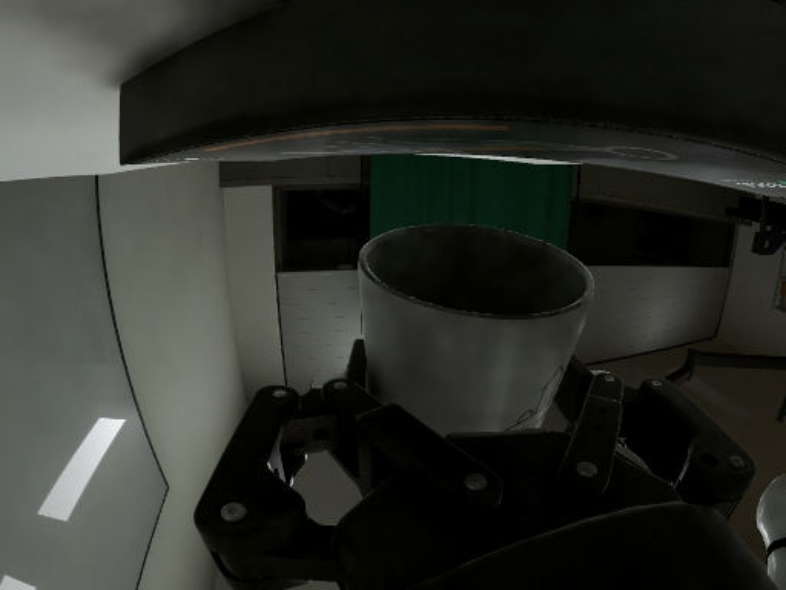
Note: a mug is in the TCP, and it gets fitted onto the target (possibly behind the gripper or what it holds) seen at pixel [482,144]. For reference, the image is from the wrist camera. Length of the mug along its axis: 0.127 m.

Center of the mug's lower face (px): (478,256)
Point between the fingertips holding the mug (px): (456,350)
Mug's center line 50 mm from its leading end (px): (462,369)
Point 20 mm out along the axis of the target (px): (480,209)
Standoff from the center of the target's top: 38 mm
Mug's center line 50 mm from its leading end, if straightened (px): (467,380)
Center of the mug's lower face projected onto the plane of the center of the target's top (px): (483,148)

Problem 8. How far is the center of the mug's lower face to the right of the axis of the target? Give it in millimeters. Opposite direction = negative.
0

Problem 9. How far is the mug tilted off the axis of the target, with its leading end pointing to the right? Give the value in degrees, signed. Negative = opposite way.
3

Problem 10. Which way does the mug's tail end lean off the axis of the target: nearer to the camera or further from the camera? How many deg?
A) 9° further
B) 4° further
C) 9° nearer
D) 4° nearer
A

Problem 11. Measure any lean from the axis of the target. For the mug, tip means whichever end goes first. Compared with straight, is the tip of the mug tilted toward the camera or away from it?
The tip is tilted 9° toward the camera.

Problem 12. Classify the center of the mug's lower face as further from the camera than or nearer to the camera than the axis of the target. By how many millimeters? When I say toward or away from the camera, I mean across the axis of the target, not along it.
Can't tell exactly from this view: probably between 12 mm further and 32 mm further. A closer look or another angle would help.
